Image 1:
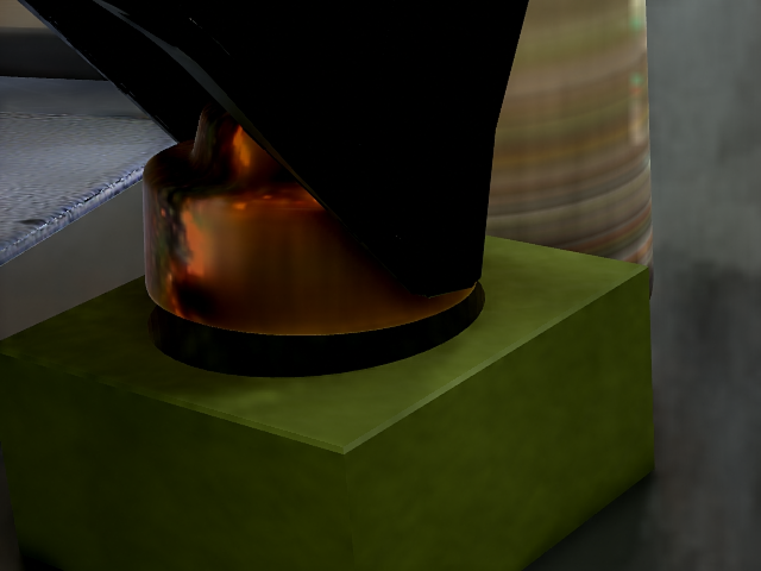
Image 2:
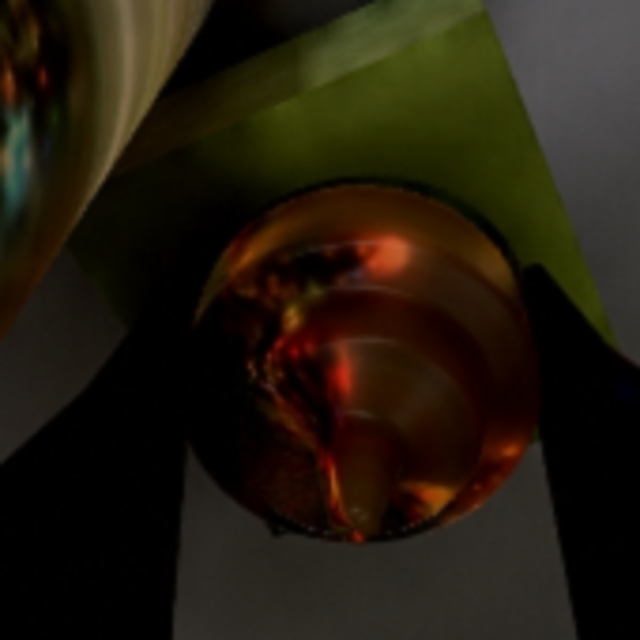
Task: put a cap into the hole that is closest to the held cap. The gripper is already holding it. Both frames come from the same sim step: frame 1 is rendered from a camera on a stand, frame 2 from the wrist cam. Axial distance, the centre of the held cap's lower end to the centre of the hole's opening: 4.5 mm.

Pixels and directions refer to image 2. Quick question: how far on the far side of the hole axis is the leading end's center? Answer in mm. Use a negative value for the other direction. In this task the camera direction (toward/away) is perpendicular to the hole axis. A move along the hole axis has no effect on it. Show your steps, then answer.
Image 2: leading end at (363, 336), hole at (369, 323)
Image 1: leading end at (312, 280), hole at (316, 307)
Let g be the gap along the axis, d the offset away from image 2's camera, and s the offset to the right in image 2
s ≈ -1.2 mm
In image 2 it looks 2.3 mm out along the axis: 0.55 g + 0.83 d + 0.01 s = 2.3
In image 1 it looks 4.7 mm out along the axis: 0.93 g - 0.15 d - 0.34 s = 4.7
Solving: g = 4.6 mm, d = -0.2 mm
So: -0.2
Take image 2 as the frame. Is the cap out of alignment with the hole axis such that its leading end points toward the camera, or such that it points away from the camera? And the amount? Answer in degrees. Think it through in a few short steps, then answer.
Leading end at (363, 336)
30 mm back along its center line: (361, 439)
If it were straight, that would be at (364, 452)
The difference has a component of 13.3 px toward the camera
At about 5.33 px/mm, that's 13.3 / 5.33 = 2.5 mm
Its tail end leans asin(2.5 / 30) = 5° that way, so its leading end points away from the camera
So: away, 5 deg
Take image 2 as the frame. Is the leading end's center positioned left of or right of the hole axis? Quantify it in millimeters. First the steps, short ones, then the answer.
Leading end at (363, 336), hole at (369, 323)
Gap along the axis ≈ 4.5 mm
Pushed straight in, it lands at (362, 322)
Its miss has a component of 6.6 px left
Scale that way ≈ 5.52 px/mm
Offset = 6.6 / 5.52 = 1.2 mm
So: left, 1.2 mm
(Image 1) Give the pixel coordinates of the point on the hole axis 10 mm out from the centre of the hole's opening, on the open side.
(310, 253)
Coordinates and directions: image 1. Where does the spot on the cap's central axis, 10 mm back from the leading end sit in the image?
(310, 225)
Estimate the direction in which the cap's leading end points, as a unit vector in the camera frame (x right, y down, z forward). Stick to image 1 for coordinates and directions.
[0.01, 0.95, 0.32]
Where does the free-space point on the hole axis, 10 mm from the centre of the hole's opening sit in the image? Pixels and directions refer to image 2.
(370, 355)
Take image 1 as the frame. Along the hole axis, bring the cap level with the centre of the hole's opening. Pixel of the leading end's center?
(314, 304)
